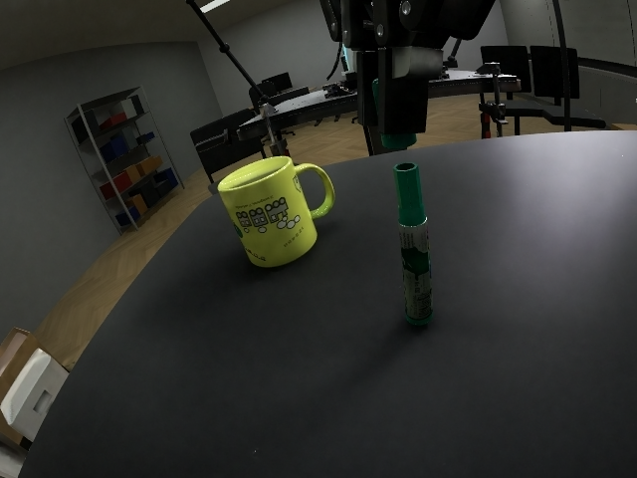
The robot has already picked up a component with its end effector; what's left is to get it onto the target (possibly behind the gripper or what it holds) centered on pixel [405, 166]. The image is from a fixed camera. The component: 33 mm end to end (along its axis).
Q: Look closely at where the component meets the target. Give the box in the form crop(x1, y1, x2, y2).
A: crop(350, 110, 450, 210)
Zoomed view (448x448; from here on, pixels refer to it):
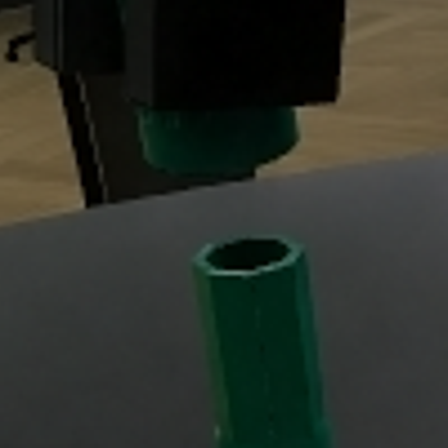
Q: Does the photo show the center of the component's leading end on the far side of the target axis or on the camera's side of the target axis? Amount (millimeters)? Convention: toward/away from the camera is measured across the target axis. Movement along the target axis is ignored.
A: far side, 1.4 mm
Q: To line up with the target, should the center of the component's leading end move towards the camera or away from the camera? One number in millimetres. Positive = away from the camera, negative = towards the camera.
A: -1.4
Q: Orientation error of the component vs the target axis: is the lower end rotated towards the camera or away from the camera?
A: away
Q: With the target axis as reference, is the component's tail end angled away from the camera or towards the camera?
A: towards
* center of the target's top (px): [248, 254]
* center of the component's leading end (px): [221, 145]
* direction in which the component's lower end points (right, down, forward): [0.29, 0.75, 0.59]
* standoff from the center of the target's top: 12.7 mm
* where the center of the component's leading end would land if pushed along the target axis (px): [238, 250]
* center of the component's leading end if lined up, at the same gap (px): [230, 148]
